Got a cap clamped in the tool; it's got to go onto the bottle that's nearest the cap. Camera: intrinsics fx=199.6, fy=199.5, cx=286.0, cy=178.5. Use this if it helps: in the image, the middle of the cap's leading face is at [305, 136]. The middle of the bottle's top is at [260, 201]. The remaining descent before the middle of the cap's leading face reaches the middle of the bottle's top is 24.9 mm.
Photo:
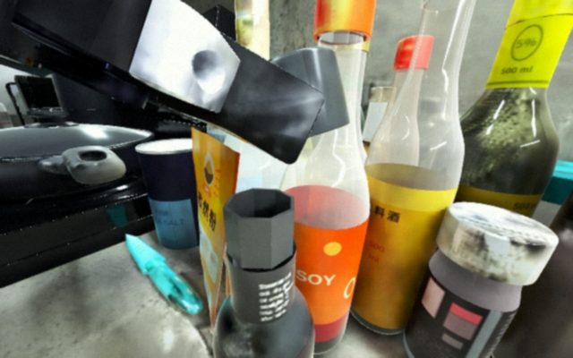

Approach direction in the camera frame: [-0.02, 0.94, 0.35]
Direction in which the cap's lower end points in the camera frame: [0.27, 0.94, 0.22]
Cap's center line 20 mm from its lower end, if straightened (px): [308, 77]
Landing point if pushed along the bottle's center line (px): [302, 195]
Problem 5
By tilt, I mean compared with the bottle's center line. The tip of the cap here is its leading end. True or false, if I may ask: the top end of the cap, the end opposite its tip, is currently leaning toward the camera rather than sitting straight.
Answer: False
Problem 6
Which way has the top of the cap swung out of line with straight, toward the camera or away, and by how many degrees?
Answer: Away from the camera, 8°
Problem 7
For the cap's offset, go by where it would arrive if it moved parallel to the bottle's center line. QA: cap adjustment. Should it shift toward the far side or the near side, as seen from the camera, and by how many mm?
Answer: Near side, 6 mm
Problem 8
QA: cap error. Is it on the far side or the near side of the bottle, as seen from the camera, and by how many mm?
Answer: Far side, 6 mm
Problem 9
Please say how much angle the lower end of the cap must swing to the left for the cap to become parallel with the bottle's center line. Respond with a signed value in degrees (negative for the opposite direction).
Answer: 17
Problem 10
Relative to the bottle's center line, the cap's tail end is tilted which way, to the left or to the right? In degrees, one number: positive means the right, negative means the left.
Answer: -17
